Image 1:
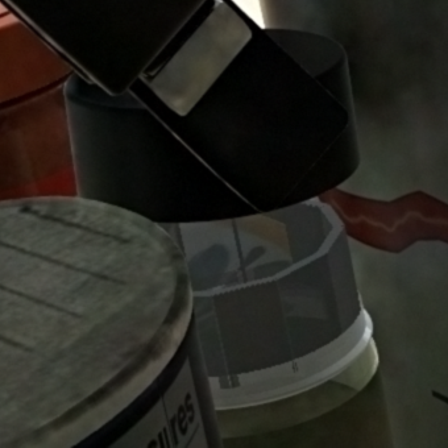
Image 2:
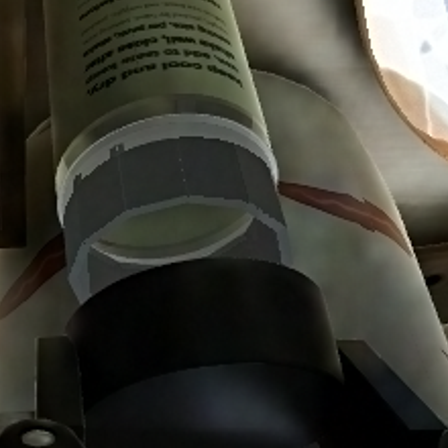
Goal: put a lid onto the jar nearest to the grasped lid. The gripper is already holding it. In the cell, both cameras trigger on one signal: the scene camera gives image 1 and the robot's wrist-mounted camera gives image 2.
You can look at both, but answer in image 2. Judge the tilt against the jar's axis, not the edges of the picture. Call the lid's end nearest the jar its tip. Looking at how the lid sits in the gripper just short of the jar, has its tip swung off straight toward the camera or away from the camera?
Its tip has swung 4° toward the camera.

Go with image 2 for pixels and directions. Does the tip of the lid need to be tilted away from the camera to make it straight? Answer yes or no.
yes

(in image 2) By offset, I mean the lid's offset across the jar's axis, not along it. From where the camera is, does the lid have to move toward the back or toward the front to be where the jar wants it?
front

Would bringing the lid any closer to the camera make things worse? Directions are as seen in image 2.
No

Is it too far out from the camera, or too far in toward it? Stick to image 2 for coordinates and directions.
Too far out from the camera, 2.5 mm.
